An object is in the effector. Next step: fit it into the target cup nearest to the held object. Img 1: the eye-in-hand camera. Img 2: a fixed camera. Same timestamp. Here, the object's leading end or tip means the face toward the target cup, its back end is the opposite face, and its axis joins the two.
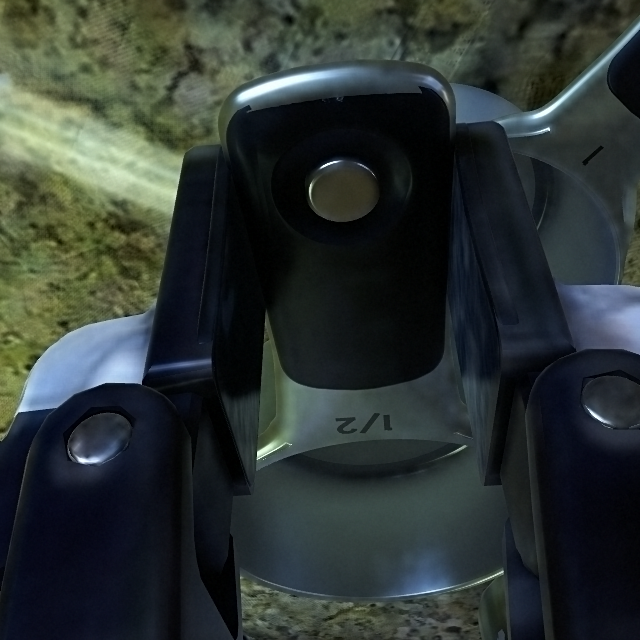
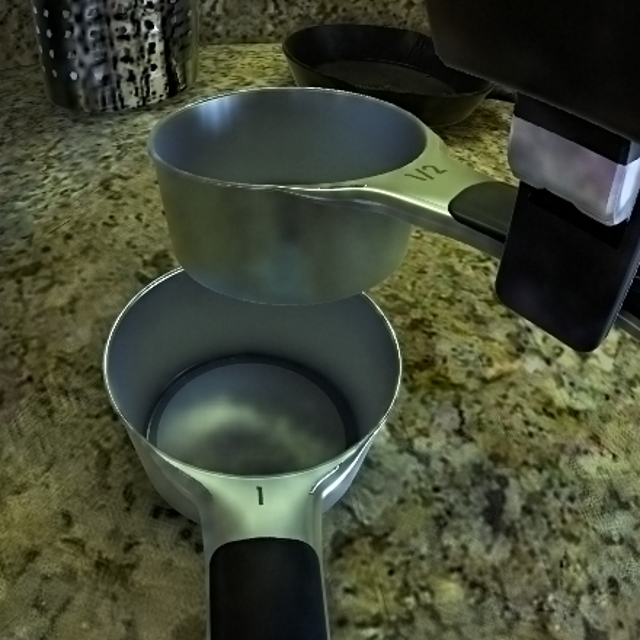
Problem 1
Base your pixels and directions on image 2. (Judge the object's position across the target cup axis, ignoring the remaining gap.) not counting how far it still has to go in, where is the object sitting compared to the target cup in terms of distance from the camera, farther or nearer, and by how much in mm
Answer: farther, 22 mm

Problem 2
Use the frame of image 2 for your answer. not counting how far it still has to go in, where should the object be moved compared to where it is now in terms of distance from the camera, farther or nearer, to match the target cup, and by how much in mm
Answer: nearer, 22 mm

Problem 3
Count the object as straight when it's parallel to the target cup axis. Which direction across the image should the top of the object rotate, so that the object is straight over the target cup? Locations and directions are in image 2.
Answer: Right

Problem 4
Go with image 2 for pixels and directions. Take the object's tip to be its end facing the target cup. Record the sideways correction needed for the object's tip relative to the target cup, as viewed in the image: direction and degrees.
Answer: Left, 3.9°

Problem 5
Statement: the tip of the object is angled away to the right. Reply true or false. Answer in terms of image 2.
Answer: true

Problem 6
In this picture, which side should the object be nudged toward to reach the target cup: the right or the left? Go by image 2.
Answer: It should be nudged toward the left.

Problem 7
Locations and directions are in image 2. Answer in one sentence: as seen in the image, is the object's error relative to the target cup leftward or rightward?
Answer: Its error is rightward.

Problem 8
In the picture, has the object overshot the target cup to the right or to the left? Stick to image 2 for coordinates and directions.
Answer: It has overshot to the right.

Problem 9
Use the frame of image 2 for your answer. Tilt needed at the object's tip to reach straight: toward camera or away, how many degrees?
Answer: Away, 5.1°
